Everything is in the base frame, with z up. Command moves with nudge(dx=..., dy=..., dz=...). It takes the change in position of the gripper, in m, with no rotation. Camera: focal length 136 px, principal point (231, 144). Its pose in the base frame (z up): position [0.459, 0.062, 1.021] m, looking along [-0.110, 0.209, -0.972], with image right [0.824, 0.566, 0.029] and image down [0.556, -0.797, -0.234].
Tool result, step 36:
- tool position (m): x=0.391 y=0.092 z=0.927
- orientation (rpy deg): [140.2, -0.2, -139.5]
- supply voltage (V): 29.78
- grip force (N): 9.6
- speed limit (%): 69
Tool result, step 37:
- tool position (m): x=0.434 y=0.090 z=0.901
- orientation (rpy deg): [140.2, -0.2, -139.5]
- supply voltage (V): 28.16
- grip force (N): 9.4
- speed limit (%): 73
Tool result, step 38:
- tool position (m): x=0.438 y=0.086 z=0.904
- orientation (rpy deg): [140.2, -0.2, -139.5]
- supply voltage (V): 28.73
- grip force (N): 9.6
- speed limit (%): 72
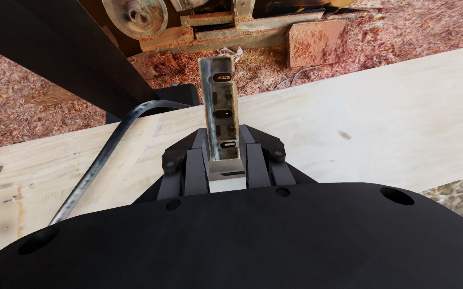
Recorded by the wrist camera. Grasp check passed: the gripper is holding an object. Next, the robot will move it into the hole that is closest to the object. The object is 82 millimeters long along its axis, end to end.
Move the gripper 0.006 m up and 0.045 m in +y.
nudge(dx=0.000, dy=0.045, dz=0.006)
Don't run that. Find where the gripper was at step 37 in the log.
x=0.434 y=0.090 z=0.901
